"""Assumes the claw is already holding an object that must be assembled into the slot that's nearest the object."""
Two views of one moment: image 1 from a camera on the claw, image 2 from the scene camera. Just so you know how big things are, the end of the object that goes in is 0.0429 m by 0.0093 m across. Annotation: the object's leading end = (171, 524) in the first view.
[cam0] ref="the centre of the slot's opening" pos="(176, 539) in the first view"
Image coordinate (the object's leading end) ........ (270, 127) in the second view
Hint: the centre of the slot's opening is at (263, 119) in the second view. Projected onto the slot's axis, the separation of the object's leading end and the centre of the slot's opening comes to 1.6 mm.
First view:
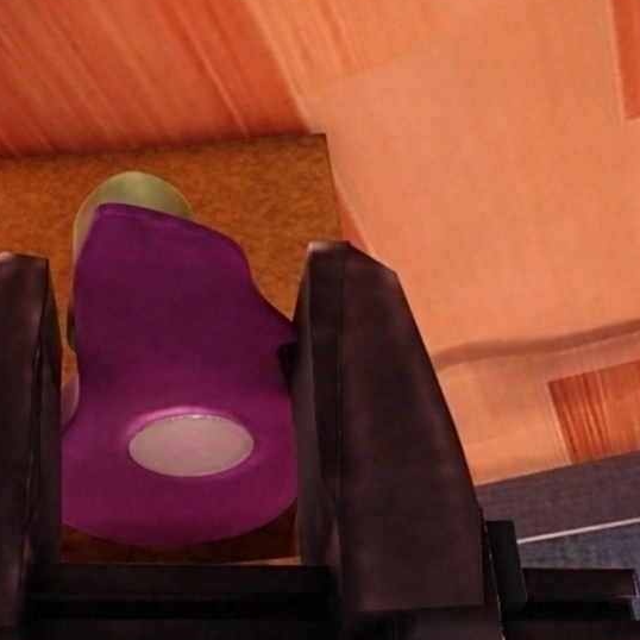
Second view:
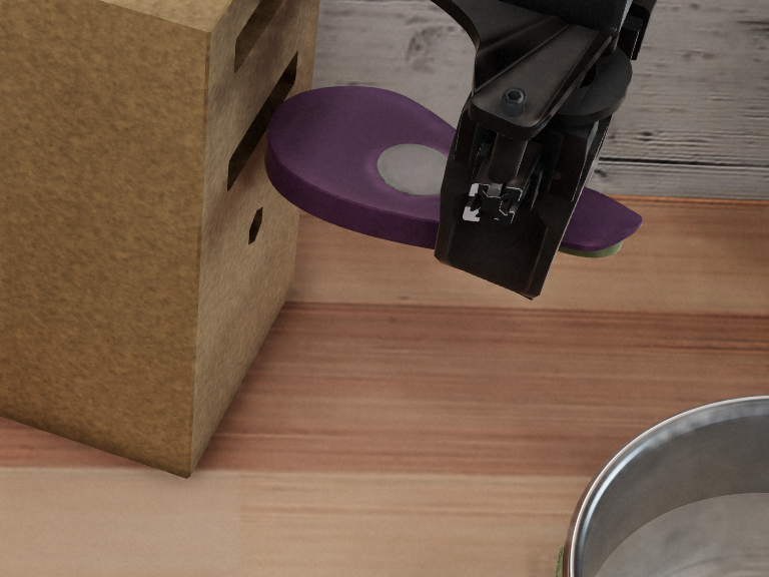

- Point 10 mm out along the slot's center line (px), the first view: (175, 516)
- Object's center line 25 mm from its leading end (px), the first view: (165, 459)
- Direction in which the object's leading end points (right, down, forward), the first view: [0.08, 0.44, 0.89]
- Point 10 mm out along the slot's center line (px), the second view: (304, 131)
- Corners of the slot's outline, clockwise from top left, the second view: (298, 48), (295, 82), (226, 194), (228, 160)
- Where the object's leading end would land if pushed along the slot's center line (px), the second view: (264, 125)
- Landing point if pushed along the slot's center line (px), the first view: (172, 527)
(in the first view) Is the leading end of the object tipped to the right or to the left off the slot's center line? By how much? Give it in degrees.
1 degree right
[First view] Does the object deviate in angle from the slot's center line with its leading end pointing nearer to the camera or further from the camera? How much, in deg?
1 degree nearer
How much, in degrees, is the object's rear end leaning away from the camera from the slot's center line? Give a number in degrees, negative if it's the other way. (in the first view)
1
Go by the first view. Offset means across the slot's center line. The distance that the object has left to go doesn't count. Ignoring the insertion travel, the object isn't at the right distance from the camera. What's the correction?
Bring it closer to the camera.
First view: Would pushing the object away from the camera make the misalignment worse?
Yes
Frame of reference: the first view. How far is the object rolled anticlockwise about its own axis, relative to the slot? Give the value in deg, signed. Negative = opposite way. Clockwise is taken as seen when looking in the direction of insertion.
-2
